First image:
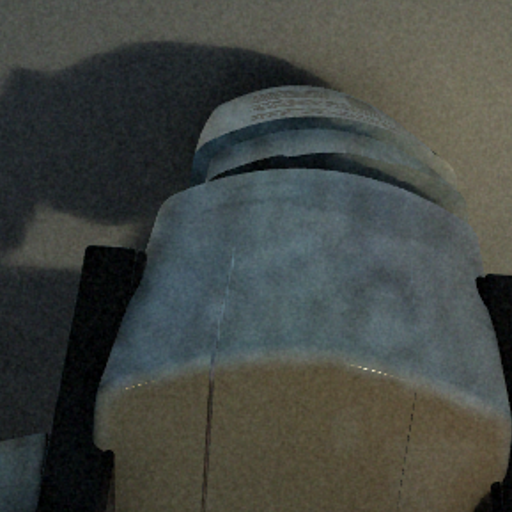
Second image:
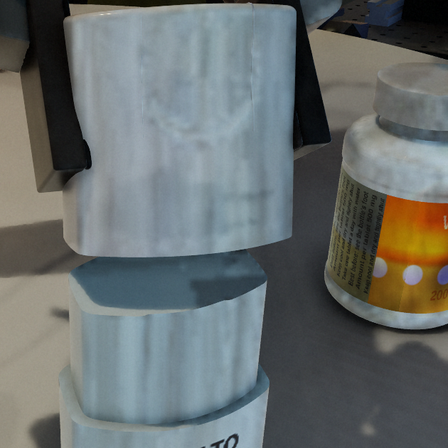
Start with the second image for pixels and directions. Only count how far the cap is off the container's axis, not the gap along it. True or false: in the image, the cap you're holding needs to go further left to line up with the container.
True
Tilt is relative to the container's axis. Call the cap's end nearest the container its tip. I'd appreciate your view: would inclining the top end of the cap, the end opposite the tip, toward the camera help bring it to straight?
Yes
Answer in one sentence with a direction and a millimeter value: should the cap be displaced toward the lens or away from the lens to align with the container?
It should be displaced 4 mm toward the lens.
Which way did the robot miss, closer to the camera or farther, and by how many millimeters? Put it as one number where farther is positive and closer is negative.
+4 mm
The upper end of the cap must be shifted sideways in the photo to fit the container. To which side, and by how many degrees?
Right, 3°
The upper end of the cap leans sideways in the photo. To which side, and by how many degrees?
Left, 3°
